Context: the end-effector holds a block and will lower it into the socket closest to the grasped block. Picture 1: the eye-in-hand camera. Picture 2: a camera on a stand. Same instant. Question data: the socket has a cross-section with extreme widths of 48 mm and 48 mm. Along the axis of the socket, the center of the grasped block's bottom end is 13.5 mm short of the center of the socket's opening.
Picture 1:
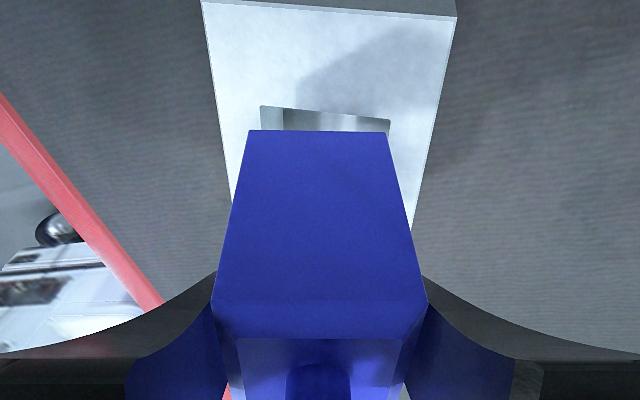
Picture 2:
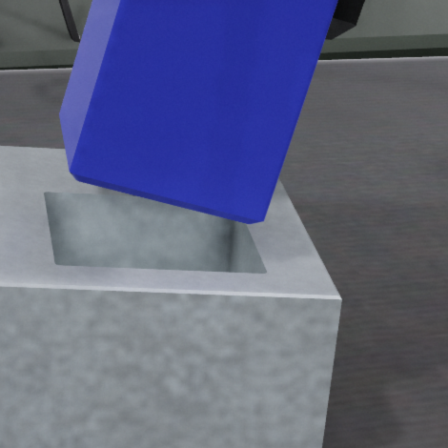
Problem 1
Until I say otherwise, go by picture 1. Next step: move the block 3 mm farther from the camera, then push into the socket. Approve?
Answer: No. Tilt the block's back end 11° left and 3° farther from the camera, pivoting on its leading end. Then make that move, and push it straight in.

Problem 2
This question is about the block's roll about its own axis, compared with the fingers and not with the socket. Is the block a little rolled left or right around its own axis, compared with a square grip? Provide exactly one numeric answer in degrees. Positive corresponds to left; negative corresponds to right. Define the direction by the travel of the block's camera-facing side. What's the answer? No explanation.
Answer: 0

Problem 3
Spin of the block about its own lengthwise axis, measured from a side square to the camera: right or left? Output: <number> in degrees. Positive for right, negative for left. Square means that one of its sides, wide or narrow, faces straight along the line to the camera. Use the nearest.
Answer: 2

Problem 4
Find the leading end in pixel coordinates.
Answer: [316, 182]

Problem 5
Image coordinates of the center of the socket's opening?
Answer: [322, 166]

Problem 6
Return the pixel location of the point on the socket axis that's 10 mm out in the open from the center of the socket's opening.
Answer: [317, 181]

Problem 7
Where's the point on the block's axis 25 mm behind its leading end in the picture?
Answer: [316, 229]

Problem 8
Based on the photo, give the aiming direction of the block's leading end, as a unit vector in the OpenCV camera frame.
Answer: [-0.01, -0.65, 0.76]

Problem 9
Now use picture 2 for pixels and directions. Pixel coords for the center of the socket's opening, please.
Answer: [151, 231]

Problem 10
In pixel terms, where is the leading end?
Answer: [155, 173]

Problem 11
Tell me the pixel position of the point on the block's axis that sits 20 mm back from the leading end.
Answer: [180, 94]

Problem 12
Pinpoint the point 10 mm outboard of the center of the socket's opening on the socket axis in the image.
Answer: [154, 191]

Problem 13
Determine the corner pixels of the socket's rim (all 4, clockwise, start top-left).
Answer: [43, 191], [236, 200], [268, 273], [55, 265]

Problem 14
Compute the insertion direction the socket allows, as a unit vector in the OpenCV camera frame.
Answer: [-0.11, 0.93, 0.34]

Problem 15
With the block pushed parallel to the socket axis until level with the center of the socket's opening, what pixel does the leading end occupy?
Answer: [150, 227]

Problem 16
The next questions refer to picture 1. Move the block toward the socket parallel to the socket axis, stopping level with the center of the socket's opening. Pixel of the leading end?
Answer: [322, 161]

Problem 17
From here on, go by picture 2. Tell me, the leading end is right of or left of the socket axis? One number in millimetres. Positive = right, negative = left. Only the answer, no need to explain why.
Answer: 0
